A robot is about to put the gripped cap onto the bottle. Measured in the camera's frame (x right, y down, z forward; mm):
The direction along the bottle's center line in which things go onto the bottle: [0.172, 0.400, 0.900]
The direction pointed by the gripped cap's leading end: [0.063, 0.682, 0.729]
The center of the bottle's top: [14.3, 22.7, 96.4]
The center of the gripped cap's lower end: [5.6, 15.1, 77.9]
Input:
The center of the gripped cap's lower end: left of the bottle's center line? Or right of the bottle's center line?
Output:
Left

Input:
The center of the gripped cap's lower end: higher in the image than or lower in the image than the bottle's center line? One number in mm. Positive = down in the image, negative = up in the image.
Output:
+0.6

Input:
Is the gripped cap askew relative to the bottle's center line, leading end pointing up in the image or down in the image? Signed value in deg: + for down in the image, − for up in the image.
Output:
+19

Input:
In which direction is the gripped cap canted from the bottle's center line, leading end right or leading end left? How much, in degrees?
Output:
6° left
